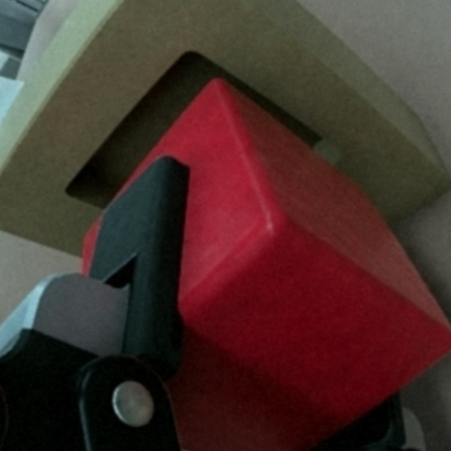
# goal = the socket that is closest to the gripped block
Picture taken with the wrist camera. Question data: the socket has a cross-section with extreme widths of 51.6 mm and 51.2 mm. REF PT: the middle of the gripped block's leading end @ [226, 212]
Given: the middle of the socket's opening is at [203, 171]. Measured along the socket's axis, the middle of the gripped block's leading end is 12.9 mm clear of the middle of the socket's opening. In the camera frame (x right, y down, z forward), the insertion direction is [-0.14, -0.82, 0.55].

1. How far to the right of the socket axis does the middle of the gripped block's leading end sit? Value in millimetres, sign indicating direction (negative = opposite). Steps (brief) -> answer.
Leading end at [226, 212], socket at [203, 171]
Gap along the axis ≈ 12.9 mm
Pushed straight in, it lands at [220, 172]
Its miss has a component of 16.6 px to the right
Scale that way ≈ 4.06 px/mm
Offset = 16.6 / 4.06 = 4.1 mm
So: 4.1
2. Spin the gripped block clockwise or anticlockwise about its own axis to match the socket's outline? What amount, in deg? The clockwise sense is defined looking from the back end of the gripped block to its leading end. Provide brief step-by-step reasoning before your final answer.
Across its leading end, its midline runs from [165, 278] to [299, 136]
Matched to the socket, that would run from [166, 278] to [297, 135]
So it's rolled about 1° clockwise
So: 1° anticlockwise
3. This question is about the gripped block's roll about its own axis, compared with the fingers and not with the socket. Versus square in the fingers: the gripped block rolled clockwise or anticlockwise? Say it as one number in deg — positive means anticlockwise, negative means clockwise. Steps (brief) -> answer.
Across its leading end, its midline runs from [165, 278] to [299, 136]
Square in the fingers, that would run from [165, 278] to [298, 136]
So it's rolled about 0°
So: 0
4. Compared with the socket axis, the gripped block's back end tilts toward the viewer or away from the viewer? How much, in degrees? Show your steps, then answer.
If it were straight, the gripped block would be seen about 52° from end-on
It's seen about 36° from end-on
Its back end leans 52 - 36 = 16° toward the viewer, so its leading end points away from the viewer
So: 16° toward
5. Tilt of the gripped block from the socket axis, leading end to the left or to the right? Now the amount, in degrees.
4° left
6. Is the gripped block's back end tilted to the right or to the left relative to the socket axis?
right
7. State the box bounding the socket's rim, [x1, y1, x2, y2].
[61, 46, 346, 253]
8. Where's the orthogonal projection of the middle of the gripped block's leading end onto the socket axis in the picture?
[208, 212]
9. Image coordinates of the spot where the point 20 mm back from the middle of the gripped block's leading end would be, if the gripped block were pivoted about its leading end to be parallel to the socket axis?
[238, 286]
